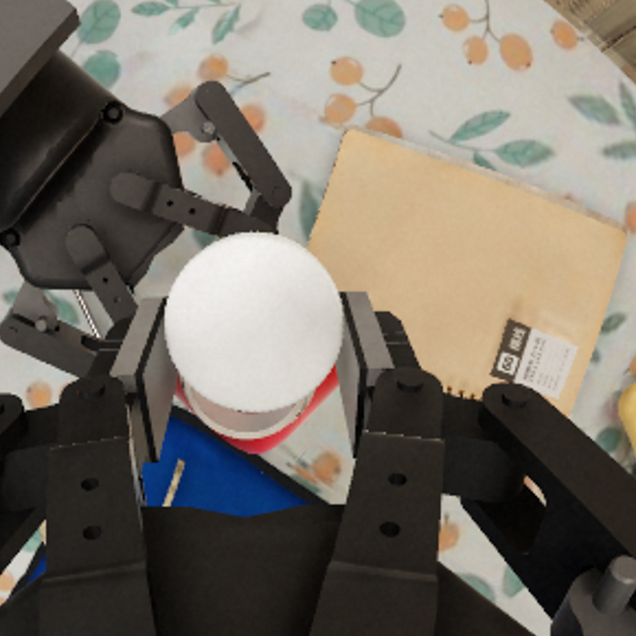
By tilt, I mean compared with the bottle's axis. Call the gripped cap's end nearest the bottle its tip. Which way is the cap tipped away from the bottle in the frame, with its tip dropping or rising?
rising

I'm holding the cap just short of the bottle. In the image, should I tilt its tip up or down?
Down

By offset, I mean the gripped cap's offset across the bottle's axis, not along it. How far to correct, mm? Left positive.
2.6 mm

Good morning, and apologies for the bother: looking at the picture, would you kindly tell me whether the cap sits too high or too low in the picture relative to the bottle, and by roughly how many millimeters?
Too high, by 17.1 mm

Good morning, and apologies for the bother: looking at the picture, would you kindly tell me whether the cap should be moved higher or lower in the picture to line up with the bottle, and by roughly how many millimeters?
Lower, by 17.1 mm
